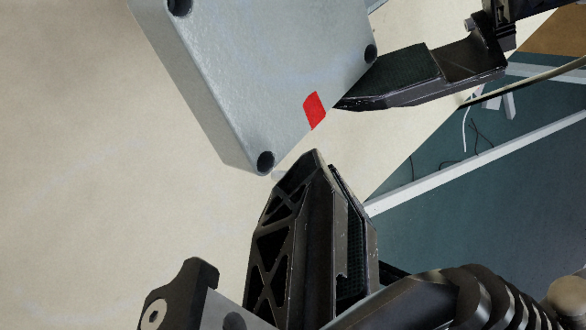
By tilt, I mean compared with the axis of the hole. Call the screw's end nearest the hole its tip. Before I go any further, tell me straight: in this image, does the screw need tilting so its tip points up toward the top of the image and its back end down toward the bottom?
Yes

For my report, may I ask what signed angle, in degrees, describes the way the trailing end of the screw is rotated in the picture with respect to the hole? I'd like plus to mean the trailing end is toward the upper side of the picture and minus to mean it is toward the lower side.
+12°

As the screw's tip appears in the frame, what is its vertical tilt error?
Tip tilted down

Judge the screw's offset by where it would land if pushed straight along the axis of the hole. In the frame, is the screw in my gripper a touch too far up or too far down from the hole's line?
down

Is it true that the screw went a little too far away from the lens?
Yes
